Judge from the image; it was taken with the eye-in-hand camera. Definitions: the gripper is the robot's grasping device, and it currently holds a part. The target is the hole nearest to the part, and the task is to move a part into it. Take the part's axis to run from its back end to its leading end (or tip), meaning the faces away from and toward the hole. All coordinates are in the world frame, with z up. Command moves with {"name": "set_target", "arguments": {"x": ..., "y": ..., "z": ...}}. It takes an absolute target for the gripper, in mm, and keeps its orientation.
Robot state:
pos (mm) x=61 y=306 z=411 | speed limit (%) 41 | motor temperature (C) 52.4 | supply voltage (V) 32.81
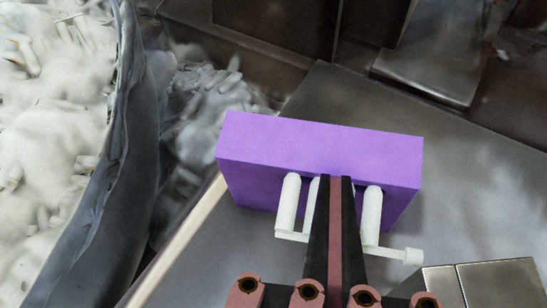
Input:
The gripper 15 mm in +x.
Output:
{"name": "set_target", "arguments": {"x": 76, "y": 306, "z": 411}}
